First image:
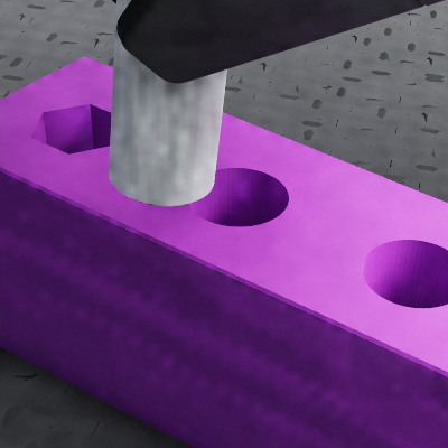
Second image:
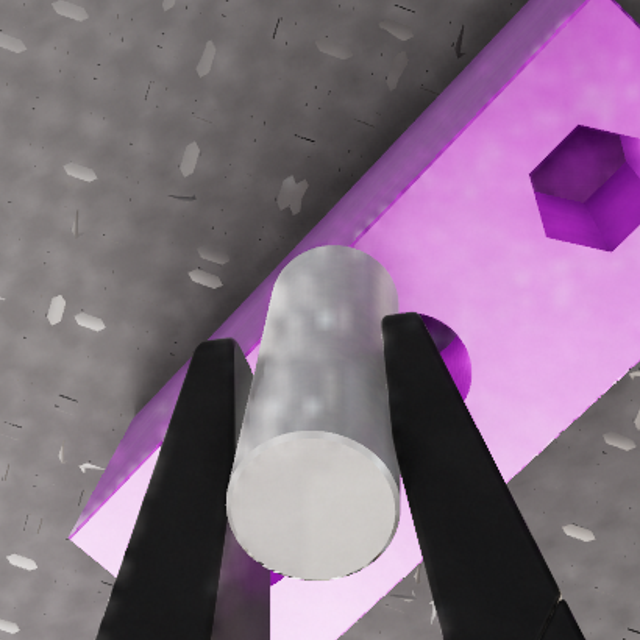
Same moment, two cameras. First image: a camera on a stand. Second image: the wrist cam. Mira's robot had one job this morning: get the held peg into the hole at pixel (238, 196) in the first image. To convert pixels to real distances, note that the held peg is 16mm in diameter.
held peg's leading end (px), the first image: (161, 178)
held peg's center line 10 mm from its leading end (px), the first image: (166, 123)
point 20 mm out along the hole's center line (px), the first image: (240, 95)
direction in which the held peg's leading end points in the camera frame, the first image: [-0.22, 0.80, 0.56]
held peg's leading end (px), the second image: (335, 303)
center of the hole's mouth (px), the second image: (407, 373)
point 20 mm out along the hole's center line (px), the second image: (406, 430)
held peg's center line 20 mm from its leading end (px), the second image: (327, 372)
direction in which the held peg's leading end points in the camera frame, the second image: [0.05, -0.40, 0.92]
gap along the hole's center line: 0.011 m
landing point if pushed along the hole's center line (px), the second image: (339, 280)
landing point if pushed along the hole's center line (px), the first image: (163, 233)
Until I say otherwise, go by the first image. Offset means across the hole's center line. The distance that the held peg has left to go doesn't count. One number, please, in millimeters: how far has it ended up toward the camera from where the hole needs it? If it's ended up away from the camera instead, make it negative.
+10 mm
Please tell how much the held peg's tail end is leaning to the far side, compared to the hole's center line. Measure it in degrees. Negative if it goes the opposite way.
1
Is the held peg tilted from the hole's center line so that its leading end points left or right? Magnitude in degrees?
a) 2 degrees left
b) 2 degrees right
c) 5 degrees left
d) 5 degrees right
c
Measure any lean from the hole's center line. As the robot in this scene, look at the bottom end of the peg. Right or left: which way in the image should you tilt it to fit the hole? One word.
right
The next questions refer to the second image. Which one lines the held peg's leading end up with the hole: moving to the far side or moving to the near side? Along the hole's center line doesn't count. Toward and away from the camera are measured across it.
far side
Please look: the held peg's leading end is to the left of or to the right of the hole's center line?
left
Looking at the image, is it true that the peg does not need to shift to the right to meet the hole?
No
